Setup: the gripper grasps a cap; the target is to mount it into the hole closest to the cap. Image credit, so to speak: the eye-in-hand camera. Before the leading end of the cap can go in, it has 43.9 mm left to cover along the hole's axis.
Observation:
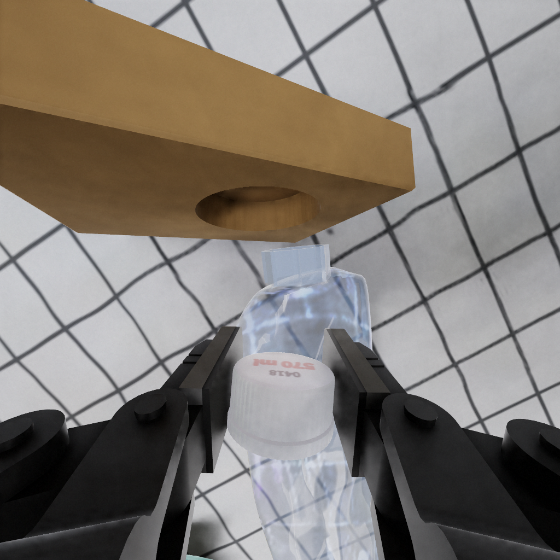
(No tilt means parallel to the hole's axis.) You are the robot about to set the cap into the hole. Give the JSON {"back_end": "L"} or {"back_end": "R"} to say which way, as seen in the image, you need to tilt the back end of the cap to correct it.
{"back_end": "R"}

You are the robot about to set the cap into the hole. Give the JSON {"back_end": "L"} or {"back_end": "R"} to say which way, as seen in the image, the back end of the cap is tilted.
{"back_end": "L"}

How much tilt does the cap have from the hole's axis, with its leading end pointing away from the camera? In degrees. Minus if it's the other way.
-1

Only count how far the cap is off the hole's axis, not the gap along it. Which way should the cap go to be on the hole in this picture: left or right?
left

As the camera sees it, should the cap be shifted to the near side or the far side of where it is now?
the near side
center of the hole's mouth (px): (259, 214)
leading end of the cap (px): (284, 366)
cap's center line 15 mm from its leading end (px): (280, 415)
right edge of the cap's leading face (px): (333, 369)
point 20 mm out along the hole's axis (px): (263, 290)
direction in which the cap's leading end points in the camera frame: [0.08, -1.00, 0.03]
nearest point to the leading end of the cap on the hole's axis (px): (268, 383)
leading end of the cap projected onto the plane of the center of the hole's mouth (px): (276, 226)
